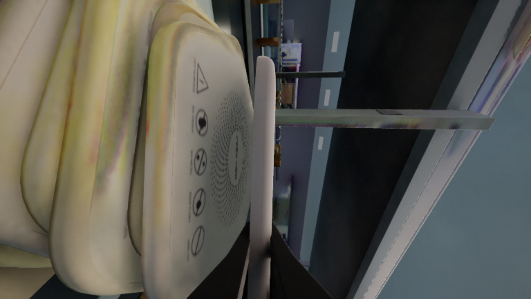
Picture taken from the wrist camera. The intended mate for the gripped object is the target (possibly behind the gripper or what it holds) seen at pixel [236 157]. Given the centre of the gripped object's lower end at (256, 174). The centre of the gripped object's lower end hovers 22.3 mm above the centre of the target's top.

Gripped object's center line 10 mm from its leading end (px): (265, 175)
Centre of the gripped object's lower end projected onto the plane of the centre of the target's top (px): (237, 174)
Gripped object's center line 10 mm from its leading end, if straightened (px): (265, 175)
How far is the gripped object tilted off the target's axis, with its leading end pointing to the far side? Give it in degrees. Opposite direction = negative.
-7.5
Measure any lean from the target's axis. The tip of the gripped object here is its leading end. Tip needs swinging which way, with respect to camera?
Away from the camera.
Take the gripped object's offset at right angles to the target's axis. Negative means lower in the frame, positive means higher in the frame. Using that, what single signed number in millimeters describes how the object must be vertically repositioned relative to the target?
+18.8 mm
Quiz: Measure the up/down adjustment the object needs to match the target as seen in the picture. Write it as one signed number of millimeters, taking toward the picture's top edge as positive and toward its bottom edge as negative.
+18.8 mm
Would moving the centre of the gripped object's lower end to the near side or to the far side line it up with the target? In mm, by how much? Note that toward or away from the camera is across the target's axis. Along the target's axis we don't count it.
Unclear from this view: probably between 11.0 mm to the near side and 7.0 mm to the far side. A closer look or another angle would help.
